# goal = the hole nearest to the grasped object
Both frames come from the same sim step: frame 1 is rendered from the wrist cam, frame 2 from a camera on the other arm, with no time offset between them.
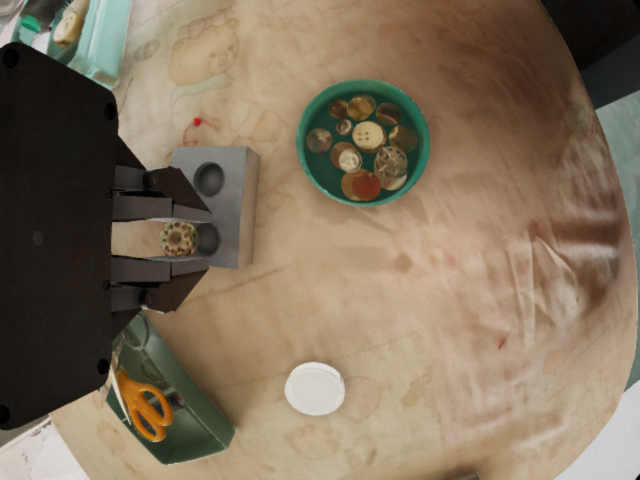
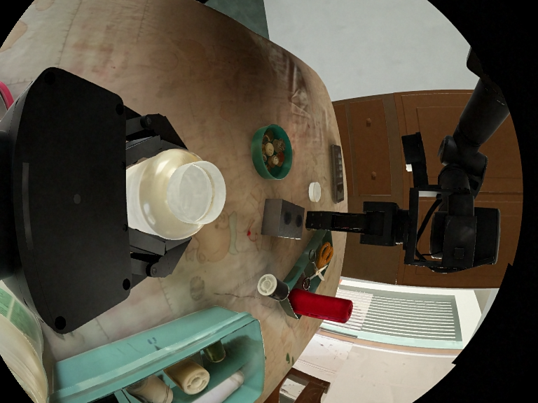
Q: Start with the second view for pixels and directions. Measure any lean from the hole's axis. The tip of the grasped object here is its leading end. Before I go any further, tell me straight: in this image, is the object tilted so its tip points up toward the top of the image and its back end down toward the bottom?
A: No

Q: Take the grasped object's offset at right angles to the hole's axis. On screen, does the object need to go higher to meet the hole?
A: Yes
